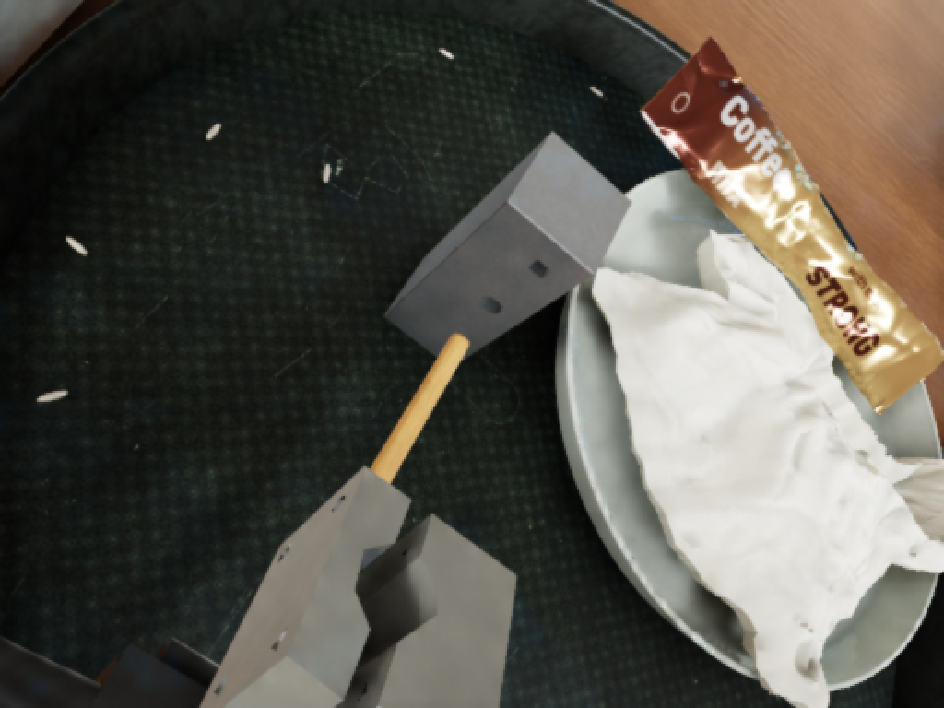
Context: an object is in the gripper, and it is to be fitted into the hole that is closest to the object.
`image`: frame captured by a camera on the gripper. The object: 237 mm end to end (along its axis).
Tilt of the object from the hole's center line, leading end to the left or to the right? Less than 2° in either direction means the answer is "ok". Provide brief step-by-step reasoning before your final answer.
Leading end at [461, 338]
30 mm back along its center line: [407, 429]
If it were straight, that would be at [406, 429]
The difference has a component of 1.2 px to the right
At about 4.15 px/mm, that's 1.2 / 4.15 = 0.3 mm
Its back end leans asin(0.3 / 30) = 1° that way, so its leading end points to the left
Answer: ok

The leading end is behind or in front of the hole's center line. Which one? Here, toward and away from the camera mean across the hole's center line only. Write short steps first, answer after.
Leading end at [461, 338], hole at [490, 305]
Gap along the axis ≈ 9.1 mm
Pushed straight in, it lands at [476, 313]
Its miss has a component of 15.1 px away from the viewer
Scale that way ≈ 2.14 px/mm
Offset = 15.1 / 2.14 = 7.1 mm
Answer: Behind
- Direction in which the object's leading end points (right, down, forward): [0.43, -0.74, 0.52]
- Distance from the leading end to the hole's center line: 7.4 mm
